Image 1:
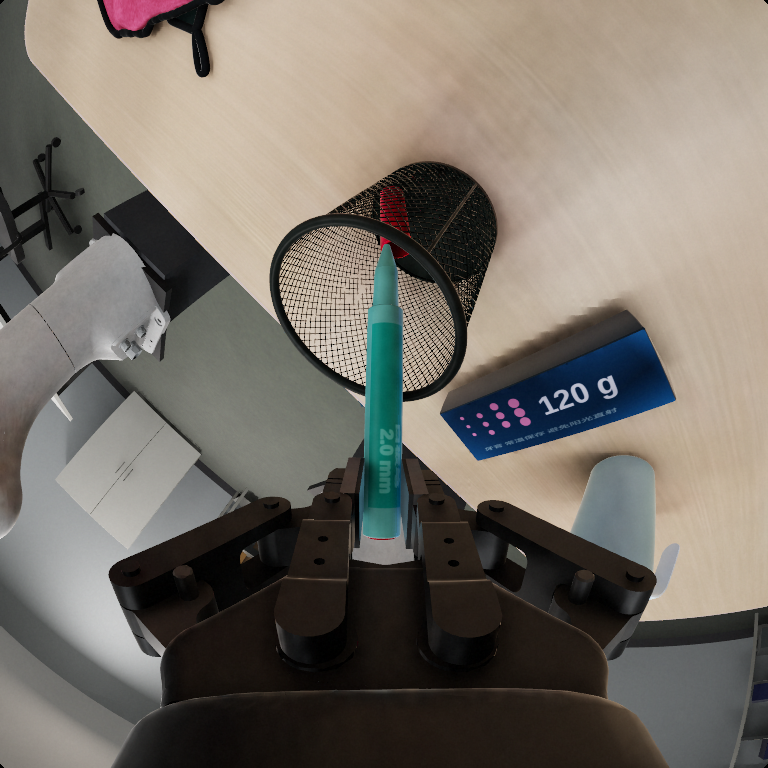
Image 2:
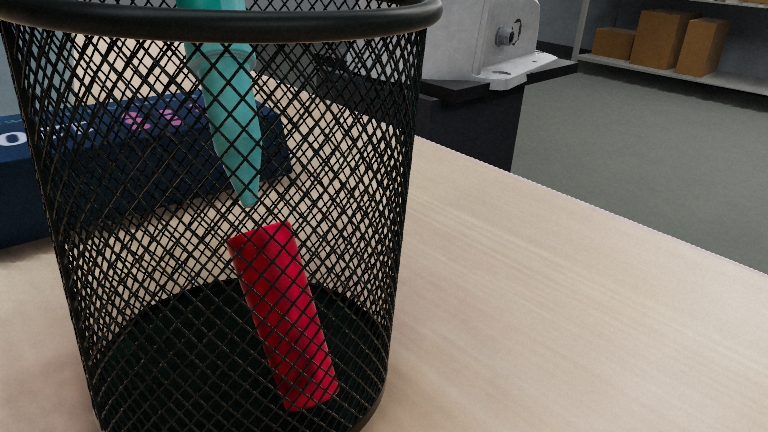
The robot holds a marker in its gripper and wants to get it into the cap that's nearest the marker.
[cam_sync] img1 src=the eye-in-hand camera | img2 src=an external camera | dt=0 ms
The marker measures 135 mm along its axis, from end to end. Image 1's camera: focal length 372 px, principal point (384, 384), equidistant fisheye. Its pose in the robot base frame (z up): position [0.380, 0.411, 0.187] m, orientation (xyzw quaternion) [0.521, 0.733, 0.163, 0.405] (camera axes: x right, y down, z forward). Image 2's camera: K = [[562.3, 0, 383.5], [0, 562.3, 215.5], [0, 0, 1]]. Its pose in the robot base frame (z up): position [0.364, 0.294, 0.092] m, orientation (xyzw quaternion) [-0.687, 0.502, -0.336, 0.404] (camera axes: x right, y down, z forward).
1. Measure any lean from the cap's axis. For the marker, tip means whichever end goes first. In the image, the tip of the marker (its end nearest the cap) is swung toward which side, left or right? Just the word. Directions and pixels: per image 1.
right
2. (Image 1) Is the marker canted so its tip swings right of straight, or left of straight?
Right
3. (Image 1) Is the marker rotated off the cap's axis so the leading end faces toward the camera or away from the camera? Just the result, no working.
Toward
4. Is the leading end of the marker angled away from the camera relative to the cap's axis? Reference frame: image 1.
No
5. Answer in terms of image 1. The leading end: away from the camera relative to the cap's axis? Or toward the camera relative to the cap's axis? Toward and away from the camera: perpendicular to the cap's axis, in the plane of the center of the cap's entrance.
Toward
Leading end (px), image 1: (386, 245)
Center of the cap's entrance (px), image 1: (396, 249)
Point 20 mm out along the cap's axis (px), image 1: (399, 280)
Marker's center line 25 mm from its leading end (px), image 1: (385, 290)
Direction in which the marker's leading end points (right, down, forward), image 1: [0.02, -0.98, 0.19]
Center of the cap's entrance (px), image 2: (257, 231)
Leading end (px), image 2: (250, 206)
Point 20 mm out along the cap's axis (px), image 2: (232, 155)
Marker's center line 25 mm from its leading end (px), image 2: (230, 106)
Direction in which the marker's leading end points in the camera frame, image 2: [0.23, 0.96, -0.16]
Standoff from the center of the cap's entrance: 4.8 mm
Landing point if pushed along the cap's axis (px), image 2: (257, 226)
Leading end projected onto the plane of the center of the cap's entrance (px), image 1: (386, 237)
